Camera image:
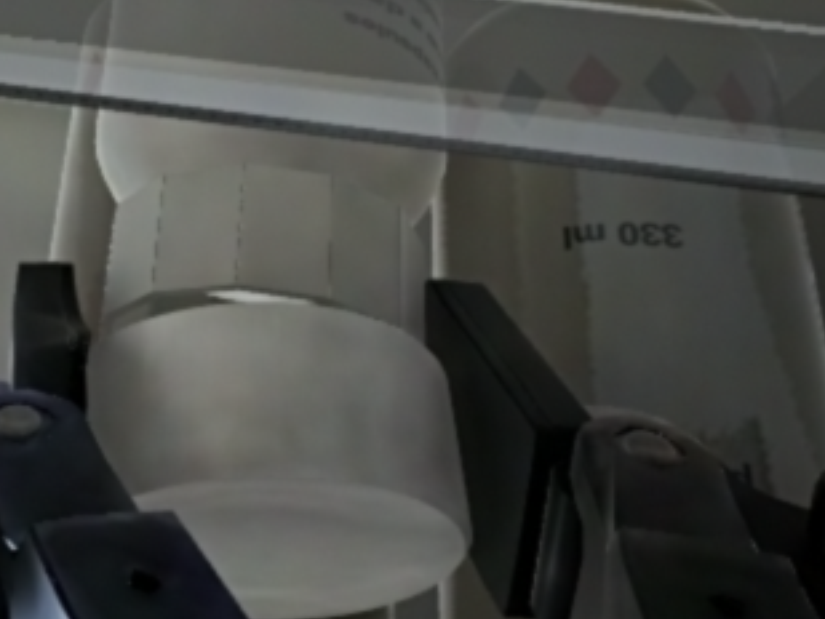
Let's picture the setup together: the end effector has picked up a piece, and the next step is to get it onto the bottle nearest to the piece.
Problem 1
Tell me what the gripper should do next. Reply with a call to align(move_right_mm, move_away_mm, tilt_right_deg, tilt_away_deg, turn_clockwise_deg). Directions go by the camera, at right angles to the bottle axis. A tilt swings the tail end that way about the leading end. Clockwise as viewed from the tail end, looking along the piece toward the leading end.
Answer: align(0.4, 0.1, -8, 6, 0)
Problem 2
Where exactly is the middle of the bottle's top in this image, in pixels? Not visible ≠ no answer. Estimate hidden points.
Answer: x=255, y=357
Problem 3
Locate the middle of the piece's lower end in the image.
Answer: x=249, y=397
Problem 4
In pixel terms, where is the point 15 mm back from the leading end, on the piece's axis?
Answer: x=259, y=524
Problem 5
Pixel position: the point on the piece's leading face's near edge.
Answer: x=252, y=299
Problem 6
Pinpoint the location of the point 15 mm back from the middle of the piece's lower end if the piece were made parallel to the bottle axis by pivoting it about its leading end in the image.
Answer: x=241, y=527
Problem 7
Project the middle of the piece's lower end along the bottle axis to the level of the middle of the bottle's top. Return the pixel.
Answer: x=252, y=356
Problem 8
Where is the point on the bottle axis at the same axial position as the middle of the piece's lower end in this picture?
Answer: x=253, y=398
